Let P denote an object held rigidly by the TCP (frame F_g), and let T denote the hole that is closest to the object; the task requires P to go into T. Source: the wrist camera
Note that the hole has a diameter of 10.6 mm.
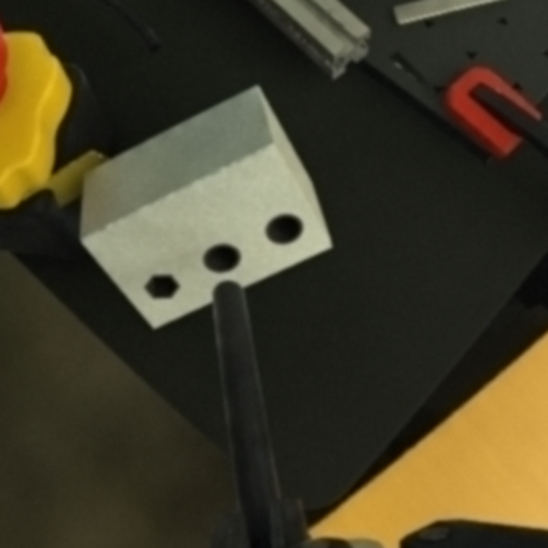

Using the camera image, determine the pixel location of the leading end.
[227, 289]
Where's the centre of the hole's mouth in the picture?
[222, 258]
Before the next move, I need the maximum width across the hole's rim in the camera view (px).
32 px
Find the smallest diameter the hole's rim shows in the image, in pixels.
24 px
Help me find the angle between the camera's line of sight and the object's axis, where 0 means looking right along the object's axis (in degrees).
35 degrees
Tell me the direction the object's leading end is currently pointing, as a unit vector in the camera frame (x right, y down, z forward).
[-0.16, -0.57, 0.81]
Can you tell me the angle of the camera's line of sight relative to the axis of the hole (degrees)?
40 degrees
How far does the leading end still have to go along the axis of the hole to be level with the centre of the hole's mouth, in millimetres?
19.9 mm
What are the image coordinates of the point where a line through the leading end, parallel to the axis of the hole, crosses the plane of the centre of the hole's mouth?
[221, 249]
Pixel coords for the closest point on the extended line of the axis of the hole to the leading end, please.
[228, 298]
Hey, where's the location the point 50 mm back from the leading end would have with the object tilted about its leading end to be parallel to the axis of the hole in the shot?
[247, 412]
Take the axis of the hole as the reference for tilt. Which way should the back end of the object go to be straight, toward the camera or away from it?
Away from the camera, by 7°.
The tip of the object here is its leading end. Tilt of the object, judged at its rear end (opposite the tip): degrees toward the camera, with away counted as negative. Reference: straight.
7°
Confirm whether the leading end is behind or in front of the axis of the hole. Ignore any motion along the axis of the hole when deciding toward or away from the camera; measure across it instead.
in front
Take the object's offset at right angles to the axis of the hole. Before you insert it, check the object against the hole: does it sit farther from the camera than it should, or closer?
Closer
